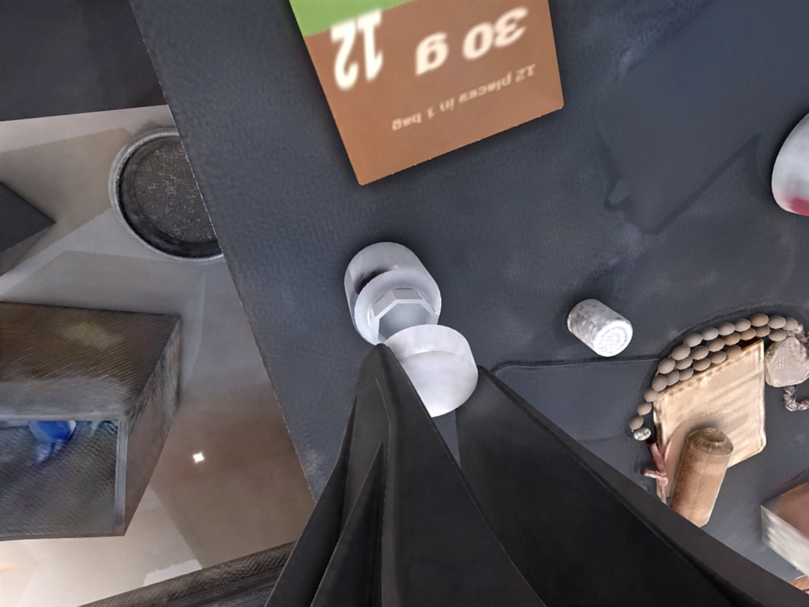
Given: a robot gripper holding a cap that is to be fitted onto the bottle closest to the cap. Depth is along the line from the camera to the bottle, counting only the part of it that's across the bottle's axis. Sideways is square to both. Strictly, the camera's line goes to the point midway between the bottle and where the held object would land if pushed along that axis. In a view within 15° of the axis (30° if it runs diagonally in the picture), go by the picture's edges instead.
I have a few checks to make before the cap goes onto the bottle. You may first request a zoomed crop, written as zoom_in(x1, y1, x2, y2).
zoom_in(310, 270, 470, 430)
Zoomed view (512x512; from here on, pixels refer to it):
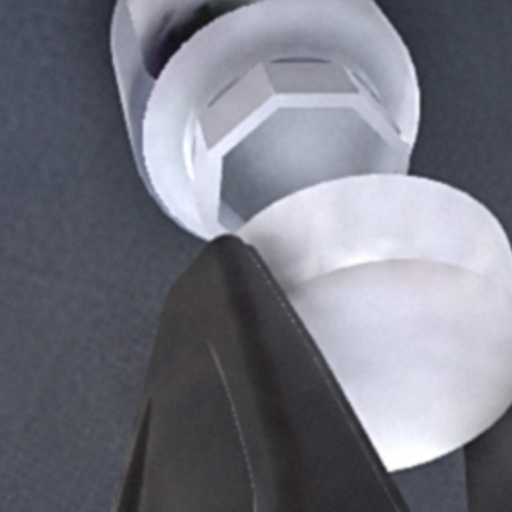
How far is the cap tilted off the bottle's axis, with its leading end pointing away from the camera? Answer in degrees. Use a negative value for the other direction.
-10
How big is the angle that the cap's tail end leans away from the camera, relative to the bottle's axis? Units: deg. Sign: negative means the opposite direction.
+10
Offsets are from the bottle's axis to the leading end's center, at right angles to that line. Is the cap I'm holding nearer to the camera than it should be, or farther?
It's nearer than it should be.
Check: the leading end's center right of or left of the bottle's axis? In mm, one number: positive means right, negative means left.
+0.6
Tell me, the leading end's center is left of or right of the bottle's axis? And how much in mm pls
0.6 mm right
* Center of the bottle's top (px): (307, 187)
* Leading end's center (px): (356, 279)
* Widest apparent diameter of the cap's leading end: 307 px
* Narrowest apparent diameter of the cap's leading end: 214 px
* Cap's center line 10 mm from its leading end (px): (376, 368)
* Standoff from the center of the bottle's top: 18.5 mm
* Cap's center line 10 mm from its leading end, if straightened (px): (388, 346)
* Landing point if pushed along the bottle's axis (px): (310, 178)
